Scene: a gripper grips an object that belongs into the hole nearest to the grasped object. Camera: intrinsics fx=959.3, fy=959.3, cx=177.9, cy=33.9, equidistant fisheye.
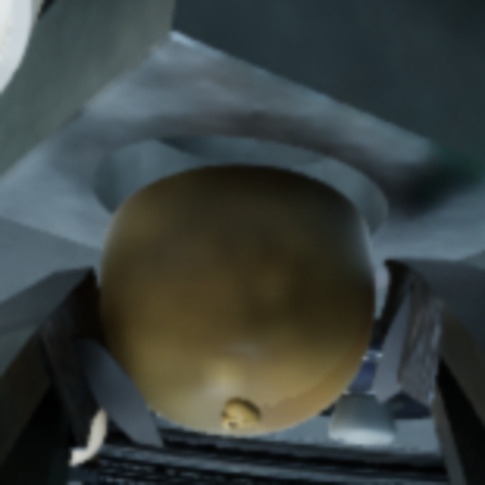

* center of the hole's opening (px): (236, 205)
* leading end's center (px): (234, 249)
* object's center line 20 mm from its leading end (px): (238, 347)
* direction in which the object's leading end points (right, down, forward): [0.00, -0.64, 0.77]
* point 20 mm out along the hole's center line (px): (224, 314)
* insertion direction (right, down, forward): [0.12, -0.83, 0.54]
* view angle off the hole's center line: 67°
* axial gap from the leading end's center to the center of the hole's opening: 7.1 mm
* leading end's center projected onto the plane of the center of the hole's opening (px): (238, 211)
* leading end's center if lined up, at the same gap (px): (232, 243)
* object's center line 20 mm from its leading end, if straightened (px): (222, 360)

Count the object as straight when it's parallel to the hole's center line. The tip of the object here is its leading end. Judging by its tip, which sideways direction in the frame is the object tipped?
Left

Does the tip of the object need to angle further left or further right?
Further right

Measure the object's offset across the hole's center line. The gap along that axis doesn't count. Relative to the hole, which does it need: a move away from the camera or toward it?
toward

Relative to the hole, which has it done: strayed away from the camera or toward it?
away

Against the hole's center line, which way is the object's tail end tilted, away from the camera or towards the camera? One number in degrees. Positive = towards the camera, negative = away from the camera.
17

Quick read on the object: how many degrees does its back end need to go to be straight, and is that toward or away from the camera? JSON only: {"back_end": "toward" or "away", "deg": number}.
{"back_end": "away", "deg": 17}
